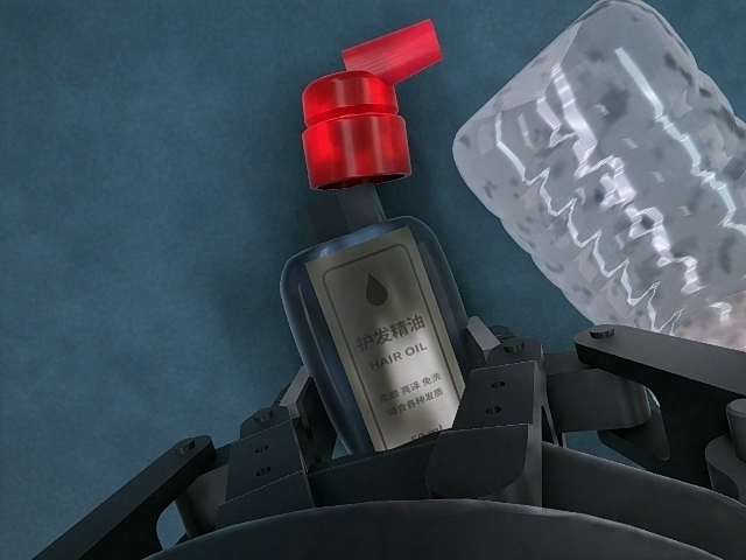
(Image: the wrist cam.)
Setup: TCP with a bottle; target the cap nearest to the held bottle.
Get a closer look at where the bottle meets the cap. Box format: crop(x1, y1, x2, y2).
crop(190, 120, 520, 450)
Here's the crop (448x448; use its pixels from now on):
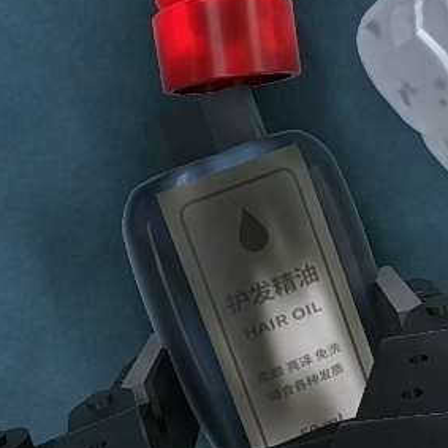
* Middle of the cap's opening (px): (232, 84)
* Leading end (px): (195, 103)
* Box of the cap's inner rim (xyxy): [173, 72, 292, 94]
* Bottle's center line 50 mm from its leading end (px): (268, 306)
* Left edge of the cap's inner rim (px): (172, 92)
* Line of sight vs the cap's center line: 84°
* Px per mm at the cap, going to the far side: 0.5
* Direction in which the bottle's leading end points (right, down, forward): [-0.34, -0.93, -0.11]
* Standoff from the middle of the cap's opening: 3 mm
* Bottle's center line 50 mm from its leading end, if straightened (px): (227, 316)
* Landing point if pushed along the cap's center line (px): (193, 89)
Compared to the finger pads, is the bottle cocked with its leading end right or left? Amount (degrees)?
Left, 3°
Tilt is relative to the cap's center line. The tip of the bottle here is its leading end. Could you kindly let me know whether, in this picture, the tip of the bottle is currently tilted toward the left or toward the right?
The tip is tilted toward the left.
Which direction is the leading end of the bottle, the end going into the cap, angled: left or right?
left
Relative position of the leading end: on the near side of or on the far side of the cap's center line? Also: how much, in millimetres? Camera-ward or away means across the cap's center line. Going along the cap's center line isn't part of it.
Unclear from this view: somewhere between 6 mm to the near side and 9 mm to the far side. I'd look again from closer, or from another side.
